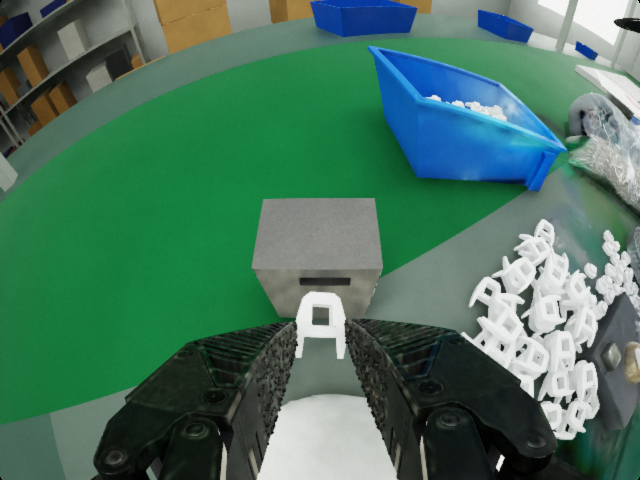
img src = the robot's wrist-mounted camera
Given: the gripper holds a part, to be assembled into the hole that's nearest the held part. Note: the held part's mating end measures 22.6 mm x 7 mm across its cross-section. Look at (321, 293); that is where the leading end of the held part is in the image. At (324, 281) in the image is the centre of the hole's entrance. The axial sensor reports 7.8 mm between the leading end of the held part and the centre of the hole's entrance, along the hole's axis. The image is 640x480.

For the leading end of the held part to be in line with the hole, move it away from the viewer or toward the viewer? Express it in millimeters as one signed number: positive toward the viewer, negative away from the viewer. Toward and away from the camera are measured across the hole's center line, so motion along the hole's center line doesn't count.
-4

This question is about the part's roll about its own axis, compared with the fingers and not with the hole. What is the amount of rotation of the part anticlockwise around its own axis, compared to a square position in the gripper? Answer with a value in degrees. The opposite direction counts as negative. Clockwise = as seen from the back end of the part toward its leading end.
-14

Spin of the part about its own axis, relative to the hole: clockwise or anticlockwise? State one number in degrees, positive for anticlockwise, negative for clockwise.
-15

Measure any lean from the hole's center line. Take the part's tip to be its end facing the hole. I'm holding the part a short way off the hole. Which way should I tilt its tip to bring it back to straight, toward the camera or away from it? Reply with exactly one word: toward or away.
away

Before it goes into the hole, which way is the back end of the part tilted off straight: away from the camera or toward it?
The back end is tilted 7° away from the camera.

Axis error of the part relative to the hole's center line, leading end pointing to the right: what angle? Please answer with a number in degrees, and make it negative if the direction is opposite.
0

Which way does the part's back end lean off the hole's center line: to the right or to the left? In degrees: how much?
0 deg
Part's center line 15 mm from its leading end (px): (320, 325)
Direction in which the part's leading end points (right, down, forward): [0.01, -0.90, 0.43]
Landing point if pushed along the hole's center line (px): (321, 278)
